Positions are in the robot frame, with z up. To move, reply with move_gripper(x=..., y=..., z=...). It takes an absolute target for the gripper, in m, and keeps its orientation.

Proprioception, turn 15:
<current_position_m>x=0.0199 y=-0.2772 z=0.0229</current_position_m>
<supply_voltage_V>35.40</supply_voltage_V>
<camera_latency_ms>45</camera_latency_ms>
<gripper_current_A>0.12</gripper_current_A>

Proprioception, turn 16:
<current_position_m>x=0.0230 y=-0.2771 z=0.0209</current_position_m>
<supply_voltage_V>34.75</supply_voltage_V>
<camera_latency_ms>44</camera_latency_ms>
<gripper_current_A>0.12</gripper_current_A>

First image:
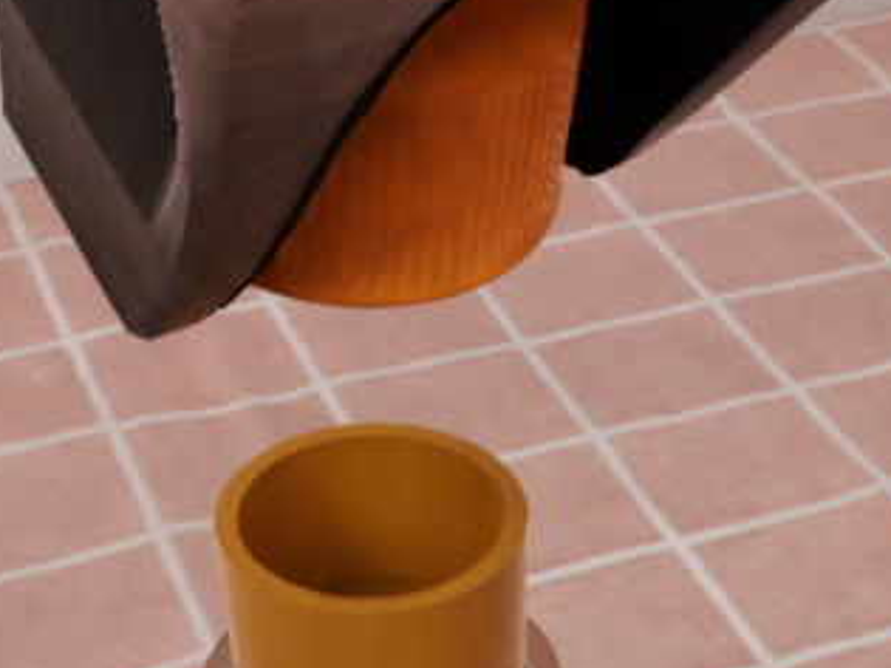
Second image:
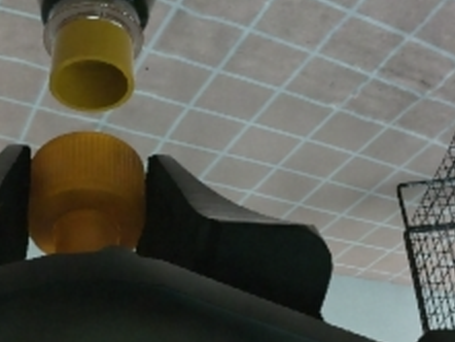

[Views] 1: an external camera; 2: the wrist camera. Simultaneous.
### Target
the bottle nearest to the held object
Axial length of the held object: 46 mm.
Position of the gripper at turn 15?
x=0.0199 y=-0.2772 z=0.0229
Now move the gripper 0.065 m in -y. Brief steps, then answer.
Now at x=0.0230 y=-0.2771 z=0.0209
Move by x=0.0000 y=-0.0650 z=0.0000
x: 0.0230 + 0.0000 = 0.0230
y: -0.2771 - 0.0650 = -0.3421
z: 0.0209 + 0.0000 = 0.0209
=> move_gripper(x=0.0230, y=-0.3421, z=0.0209)
